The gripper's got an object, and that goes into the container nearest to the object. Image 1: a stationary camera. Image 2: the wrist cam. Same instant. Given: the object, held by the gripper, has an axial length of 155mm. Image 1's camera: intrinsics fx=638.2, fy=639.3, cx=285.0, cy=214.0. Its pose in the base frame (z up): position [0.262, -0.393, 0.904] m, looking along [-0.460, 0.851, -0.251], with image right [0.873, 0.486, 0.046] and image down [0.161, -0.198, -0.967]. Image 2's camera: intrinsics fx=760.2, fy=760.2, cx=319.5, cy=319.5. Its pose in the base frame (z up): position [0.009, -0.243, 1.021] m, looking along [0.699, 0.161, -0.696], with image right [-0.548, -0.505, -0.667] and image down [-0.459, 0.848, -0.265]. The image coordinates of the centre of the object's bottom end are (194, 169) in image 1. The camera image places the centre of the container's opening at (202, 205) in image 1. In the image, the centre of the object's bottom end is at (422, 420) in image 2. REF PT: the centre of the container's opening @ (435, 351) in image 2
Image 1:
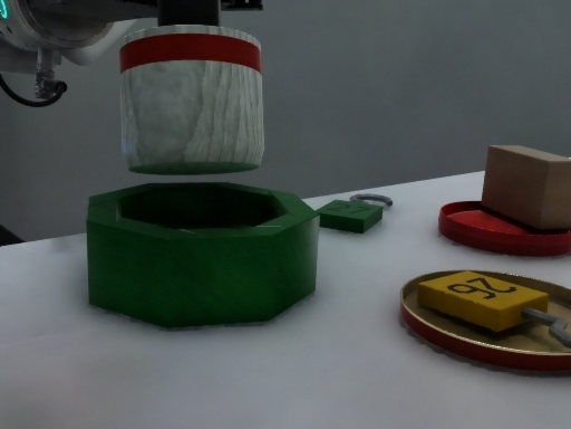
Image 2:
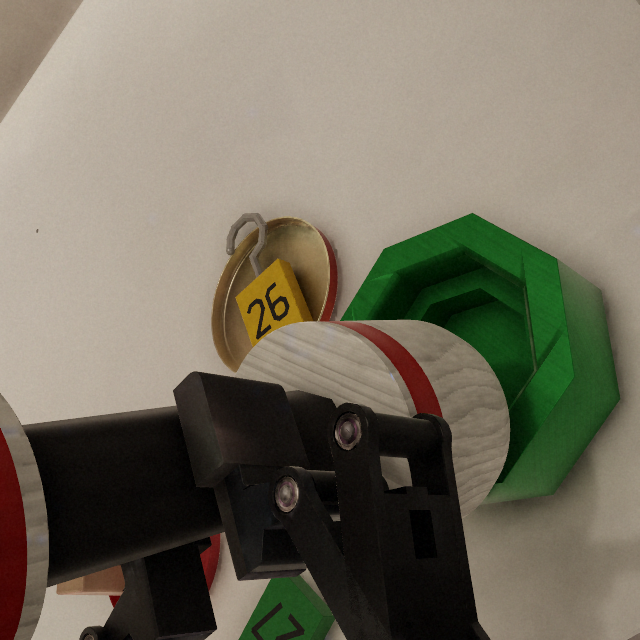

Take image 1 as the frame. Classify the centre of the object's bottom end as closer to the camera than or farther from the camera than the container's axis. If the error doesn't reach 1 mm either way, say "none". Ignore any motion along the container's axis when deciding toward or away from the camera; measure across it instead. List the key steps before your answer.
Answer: Image 1: leading end at (194, 169), container at (202, 205)
Image 2: leading end at (422, 420), container at (435, 351)
Let g be the gap along the axis, d the offset away from image 1's camera, and s the offset to the right in image 1
s ≈ -2.7 mm
In image 1 it looks 13.5 mm out along the axis: 0.97 g + 0.24 d = 13.5
In image 2 it looks 17.7 mm across the axis (down is positive): 0.91 d + 0.42 s = 17.7
Solving: g = 8.8 mm, d = 20.7 mm
=> Farther
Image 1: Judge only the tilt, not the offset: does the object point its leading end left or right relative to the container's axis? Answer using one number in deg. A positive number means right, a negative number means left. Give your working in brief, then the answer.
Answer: Leading end at (194, 169)
50 mm back along its center line: (190, 36)
If it were straight, that would be at (196, 30)
The difference has a component of 6.4 px left
At about 2.77 px/mm, that's 6.4 / 2.77 = 2.3 mm
Its rear end leans asin(2.3 / 50) = 3° that way, so its leading end points right
=> +3
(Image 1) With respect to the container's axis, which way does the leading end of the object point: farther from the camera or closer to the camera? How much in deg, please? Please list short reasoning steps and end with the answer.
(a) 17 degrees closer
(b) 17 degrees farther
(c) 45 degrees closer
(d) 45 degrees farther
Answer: If it were straight, the object would be seen about 79° from end-on
It's seen about 96° from end-on
Its rear end leans 96 - 79 = 17° farther from the camera, so its leading end points closer to the camera
=> a
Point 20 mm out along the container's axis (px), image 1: (202, 148)
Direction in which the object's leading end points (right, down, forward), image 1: [0.04, 1.00, -0.02]
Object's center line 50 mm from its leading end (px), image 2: (296, 448)
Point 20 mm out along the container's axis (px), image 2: (392, 333)
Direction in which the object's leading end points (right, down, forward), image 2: [0.63, -0.01, 0.78]
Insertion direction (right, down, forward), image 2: [0.67, 0.26, 0.70]
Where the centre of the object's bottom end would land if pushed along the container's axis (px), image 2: (441, 426)
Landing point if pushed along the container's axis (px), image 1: (194, 192)
